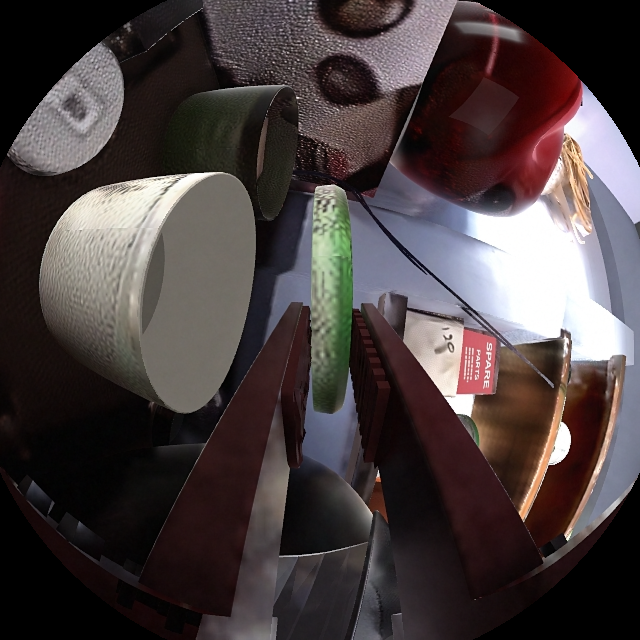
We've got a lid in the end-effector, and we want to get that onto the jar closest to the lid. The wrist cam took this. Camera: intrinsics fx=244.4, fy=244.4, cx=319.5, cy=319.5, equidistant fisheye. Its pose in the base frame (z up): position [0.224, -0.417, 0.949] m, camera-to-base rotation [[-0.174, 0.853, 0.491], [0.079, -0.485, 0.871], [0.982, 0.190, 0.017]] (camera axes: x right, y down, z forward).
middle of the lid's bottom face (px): (316, 299)
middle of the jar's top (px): (218, 295)
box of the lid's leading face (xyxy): [310, 186, 318, 411]
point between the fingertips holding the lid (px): (331, 335)
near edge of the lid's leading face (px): (310, 293)
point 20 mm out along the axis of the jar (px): (258, 303)
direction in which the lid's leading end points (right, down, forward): [-1.00, -0.01, 0.01]
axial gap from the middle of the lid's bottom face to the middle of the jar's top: 45 mm
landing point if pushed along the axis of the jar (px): (238, 284)

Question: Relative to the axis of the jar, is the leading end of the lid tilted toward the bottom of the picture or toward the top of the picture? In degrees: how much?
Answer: 10 degrees down

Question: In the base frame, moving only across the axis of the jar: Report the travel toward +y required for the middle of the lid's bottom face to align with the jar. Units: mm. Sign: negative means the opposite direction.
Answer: -26

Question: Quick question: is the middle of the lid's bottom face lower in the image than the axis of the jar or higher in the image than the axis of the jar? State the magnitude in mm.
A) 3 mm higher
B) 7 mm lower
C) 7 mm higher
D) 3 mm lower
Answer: C

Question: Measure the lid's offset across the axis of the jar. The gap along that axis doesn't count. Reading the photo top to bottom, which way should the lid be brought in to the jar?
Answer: Toward the bottom

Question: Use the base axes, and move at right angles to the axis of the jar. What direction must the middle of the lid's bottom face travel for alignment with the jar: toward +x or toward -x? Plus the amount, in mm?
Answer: 5 mm -x

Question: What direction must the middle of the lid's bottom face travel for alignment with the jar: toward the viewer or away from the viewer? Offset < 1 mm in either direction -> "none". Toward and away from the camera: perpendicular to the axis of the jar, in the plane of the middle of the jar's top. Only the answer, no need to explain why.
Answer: toward

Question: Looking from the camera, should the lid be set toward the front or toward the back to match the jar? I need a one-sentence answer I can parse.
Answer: It should be set toward the front.

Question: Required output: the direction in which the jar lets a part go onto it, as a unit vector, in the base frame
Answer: [0.00, 0.00, -1.00]

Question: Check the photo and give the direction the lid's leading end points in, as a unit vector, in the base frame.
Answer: [0.17, -0.07, -0.98]

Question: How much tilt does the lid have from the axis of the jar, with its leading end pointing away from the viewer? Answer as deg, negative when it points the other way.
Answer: 1
